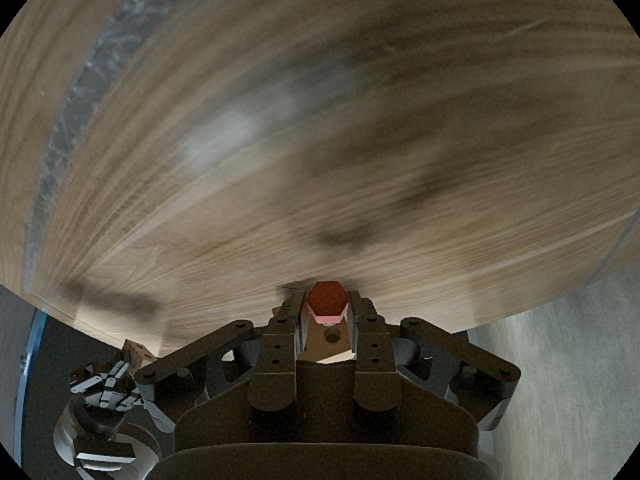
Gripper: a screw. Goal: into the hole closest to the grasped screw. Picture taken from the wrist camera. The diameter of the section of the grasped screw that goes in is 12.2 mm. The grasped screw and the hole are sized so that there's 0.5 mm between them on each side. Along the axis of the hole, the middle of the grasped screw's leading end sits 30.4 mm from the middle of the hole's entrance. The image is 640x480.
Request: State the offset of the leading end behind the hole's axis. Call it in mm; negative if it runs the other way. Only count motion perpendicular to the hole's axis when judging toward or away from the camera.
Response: +3.6
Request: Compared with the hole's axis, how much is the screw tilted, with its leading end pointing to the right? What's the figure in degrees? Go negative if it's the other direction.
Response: +1
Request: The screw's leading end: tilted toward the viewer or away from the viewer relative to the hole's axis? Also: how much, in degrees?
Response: 0°
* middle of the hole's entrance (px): [332, 335]
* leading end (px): [328, 318]
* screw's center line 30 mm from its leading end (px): [327, 300]
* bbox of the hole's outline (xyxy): [323, 327, 340, 343]
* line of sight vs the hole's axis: 16°
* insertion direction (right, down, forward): [0.04, 0.59, 0.80]
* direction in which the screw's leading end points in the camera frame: [0.05, 0.60, 0.80]
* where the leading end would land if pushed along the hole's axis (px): [329, 330]
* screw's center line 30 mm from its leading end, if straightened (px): [328, 301]
